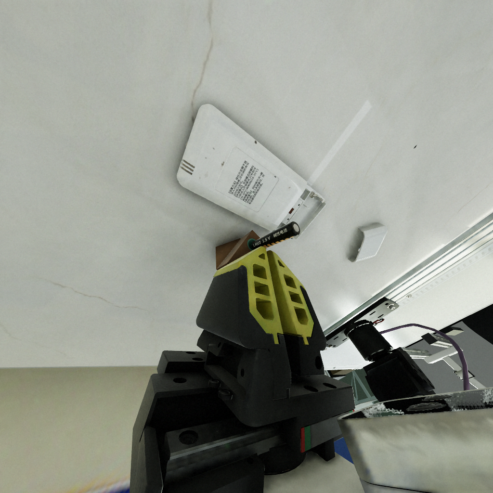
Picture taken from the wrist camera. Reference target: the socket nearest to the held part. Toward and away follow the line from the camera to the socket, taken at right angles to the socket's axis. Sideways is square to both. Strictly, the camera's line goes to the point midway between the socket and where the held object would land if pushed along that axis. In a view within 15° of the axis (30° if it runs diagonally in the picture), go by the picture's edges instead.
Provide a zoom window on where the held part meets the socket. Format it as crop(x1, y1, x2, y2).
crop(210, 190, 310, 290)
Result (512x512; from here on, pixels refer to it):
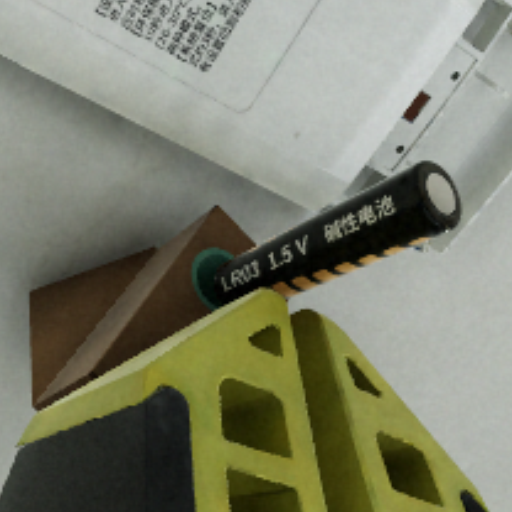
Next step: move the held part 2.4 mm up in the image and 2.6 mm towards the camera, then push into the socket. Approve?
No. That move goes the wrong way. Swing the held part's back end 4° up in the image, pivoting on its leading end. Shift the held part 2.4 mm up in the image and 2.6 mm away from the camera. Then push it straight in.
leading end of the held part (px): [231, 291]
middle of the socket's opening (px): [221, 281]
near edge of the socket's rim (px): [202, 293]
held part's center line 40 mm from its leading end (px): [413, 206]
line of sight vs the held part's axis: 44°
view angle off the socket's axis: 42°
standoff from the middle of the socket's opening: 3.6 mm
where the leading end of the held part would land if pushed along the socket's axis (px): [219, 298]
